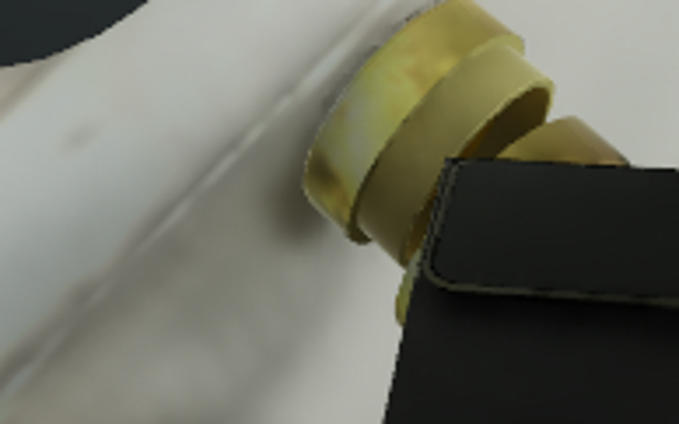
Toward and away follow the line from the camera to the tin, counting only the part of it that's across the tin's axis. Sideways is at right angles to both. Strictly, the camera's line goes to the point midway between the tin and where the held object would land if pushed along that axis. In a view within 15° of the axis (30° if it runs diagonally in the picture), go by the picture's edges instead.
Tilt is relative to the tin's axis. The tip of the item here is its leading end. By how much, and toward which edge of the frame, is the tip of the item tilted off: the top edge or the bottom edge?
3.5° toward the top edge
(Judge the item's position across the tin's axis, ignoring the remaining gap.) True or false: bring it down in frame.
False
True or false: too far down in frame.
True
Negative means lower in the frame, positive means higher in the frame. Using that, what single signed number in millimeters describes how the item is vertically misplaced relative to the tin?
-3.0 mm
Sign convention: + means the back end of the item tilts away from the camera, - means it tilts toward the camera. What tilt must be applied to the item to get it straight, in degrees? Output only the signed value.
+7.3
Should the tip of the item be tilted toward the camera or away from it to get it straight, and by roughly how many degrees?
Toward the camera, 7.3°
